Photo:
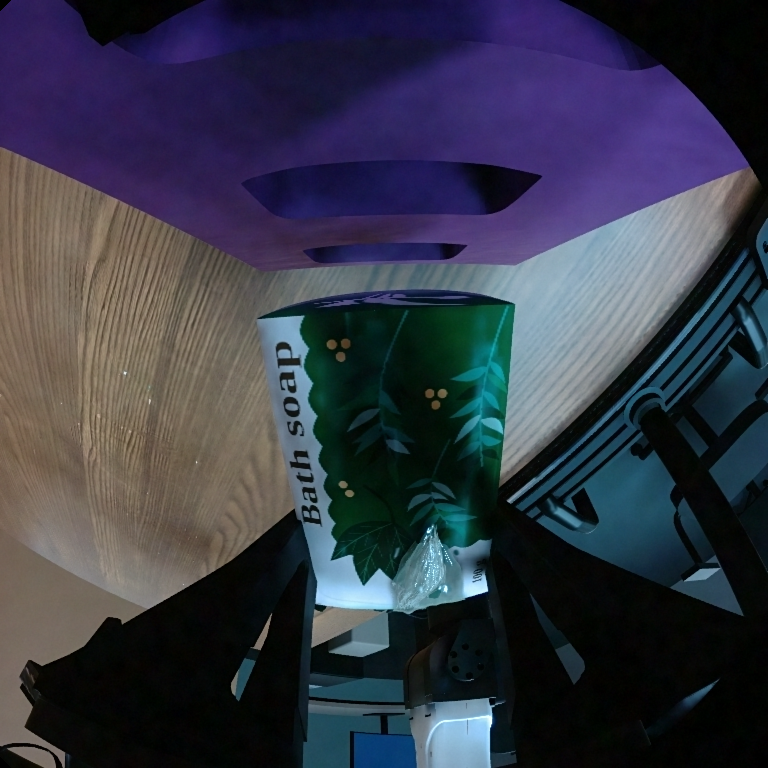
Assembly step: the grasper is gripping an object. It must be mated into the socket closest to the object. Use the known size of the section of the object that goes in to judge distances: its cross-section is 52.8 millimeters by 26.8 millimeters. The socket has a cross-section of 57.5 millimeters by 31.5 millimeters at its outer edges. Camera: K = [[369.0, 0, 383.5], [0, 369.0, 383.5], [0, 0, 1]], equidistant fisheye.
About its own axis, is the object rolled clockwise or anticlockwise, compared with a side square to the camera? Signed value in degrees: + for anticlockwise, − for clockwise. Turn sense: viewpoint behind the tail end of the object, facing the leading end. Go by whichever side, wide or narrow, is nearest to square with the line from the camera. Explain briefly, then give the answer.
Across its leading end, its midline runs from (289, 299) to (474, 286)
Square to the camera, that would run from (288, 299) to (474, 286)
So it's rolled about 0°
Answer: 0
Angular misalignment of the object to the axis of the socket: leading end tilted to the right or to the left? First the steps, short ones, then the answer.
Leading end at (381, 291)
50 mm back along its center line: (394, 486)
If it were straight, that would be at (388, 503)
The difference has a component of 5.8 px to the right
At about 3.95 px/mm, that's 5.8 / 3.95 = 1.5 mm
Its tail end leans asin(1.5 / 50) = 2° that way, so its leading end points to the left
Answer: Left
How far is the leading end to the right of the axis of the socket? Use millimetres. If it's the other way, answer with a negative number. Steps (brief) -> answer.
Leading end at (381, 291), socket at (390, 192)
Gap along the axis ≈ 20.9 mm
Pushed straight in, it lands at (378, 202)
Its miss has a component of 12.5 px to the left
Scale that way ≈ 4.57 px/mm
Offset = 12.5 / 4.57 = 2.7 mm
Answer: -2.7
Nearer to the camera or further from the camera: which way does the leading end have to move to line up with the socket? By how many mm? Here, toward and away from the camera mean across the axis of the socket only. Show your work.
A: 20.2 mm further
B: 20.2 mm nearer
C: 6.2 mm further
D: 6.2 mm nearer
Leading end at (381, 291), socket at (390, 192)
Gap along the axis ≈ 20.9 mm
Pushed straight in, it lands at (378, 202)
Its miss has a component of 9.7 px further from the camera
Scale that way ≈ 1.57 px/mm
Offset = 9.7 / 1.57 = 6.2 mm
Answer: D
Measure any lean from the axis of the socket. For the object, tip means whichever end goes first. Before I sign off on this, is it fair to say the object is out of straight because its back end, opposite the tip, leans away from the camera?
Yes
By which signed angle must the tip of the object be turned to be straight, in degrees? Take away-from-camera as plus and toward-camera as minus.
+10°
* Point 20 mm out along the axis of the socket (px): (394, 283)
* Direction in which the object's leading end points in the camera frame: [-0.07, -0.95, -0.30]
